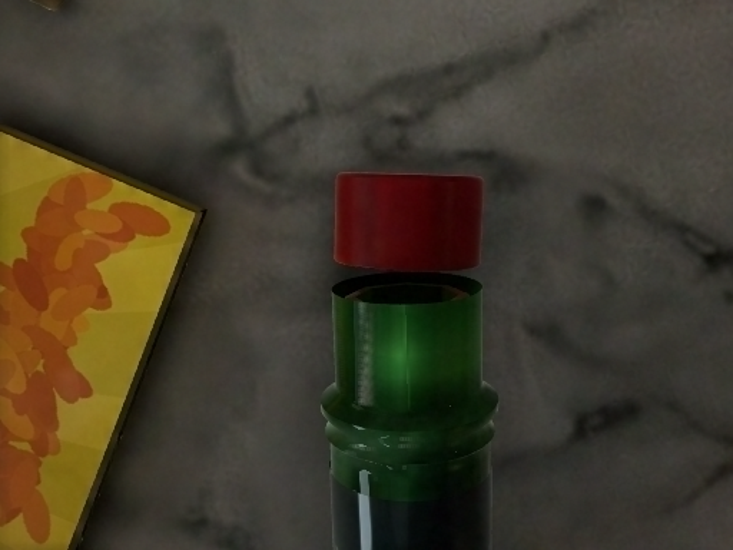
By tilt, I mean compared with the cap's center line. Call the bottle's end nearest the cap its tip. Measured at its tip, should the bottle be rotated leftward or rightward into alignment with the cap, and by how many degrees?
Rightward, 3°
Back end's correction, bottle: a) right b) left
b
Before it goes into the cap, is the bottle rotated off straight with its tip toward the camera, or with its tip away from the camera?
It's rotated with its tip toward the camera.
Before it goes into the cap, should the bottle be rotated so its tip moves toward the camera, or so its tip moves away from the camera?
It should be rotated so its tip moves away from the camera.
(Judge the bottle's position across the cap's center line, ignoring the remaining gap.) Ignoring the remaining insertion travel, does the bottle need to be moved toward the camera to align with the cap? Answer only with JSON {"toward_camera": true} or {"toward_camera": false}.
{"toward_camera": false}
